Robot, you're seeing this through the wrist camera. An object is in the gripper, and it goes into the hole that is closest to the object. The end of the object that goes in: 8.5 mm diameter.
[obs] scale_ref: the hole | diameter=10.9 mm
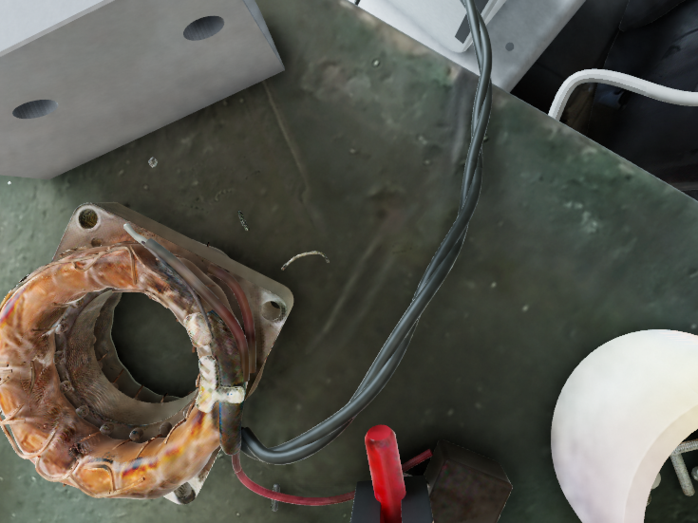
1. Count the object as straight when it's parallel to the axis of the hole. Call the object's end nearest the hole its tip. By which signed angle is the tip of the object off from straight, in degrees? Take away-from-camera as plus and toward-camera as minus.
-12°
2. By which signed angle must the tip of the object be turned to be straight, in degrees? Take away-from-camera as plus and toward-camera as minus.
+12°
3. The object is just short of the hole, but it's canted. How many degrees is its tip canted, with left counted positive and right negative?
-11°
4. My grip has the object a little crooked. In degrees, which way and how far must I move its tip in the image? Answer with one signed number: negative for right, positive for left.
11°
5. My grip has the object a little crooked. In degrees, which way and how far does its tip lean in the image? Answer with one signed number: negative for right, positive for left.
-11°
